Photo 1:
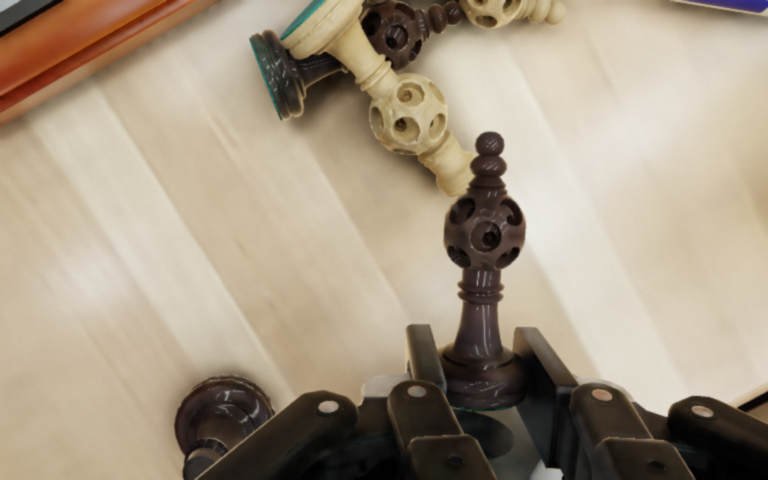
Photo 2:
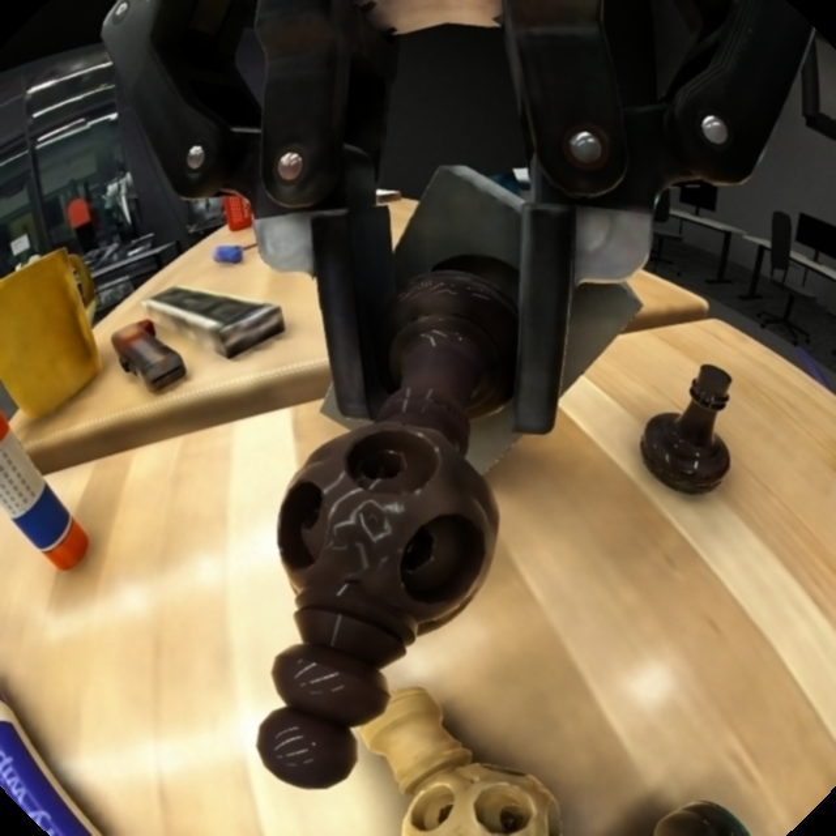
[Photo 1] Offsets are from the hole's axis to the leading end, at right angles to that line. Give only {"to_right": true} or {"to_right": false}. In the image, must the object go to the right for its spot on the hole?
{"to_right": false}

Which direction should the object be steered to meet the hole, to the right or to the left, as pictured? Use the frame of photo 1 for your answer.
It should be steered to the left.

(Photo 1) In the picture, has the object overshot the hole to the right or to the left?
It has overshot to the right.

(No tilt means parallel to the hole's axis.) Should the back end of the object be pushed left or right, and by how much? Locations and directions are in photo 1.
Right, 3°

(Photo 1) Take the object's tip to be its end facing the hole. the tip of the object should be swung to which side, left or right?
left

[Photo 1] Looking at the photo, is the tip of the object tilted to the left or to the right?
To the right.
